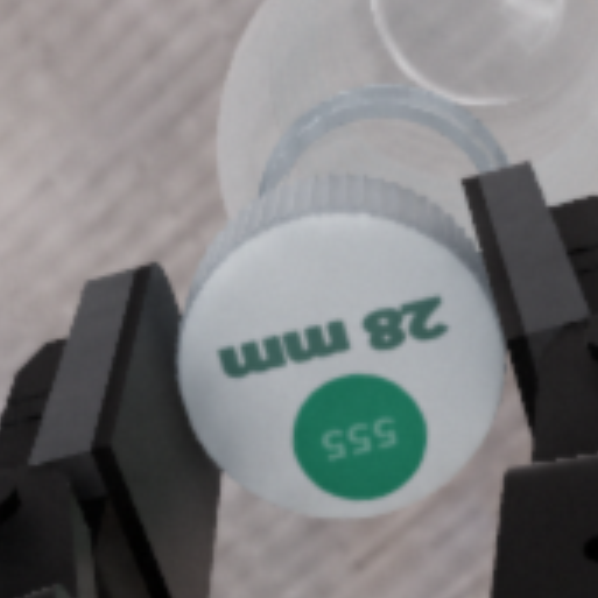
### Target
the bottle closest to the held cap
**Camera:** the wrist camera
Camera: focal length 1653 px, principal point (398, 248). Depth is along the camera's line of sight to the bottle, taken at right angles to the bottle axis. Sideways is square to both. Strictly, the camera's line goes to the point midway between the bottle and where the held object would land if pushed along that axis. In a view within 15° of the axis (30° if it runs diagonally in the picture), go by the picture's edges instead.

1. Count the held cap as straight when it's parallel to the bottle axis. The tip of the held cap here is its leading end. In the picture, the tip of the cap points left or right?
left
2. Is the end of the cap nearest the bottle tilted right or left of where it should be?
left
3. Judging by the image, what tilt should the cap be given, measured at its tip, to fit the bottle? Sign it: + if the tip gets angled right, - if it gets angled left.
6°
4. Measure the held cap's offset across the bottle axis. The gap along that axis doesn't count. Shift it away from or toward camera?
Toward
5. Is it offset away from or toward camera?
Away
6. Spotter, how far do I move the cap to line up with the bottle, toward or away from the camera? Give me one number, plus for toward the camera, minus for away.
+1.8 mm
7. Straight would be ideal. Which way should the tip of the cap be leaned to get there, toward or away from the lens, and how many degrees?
Toward the lens, 3°
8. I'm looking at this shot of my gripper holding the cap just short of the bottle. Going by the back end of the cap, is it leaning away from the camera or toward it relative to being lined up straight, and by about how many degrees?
Toward the camera, 3°
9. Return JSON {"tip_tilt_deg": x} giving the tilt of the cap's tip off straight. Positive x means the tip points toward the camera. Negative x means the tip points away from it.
{"tip_tilt_deg": -3}
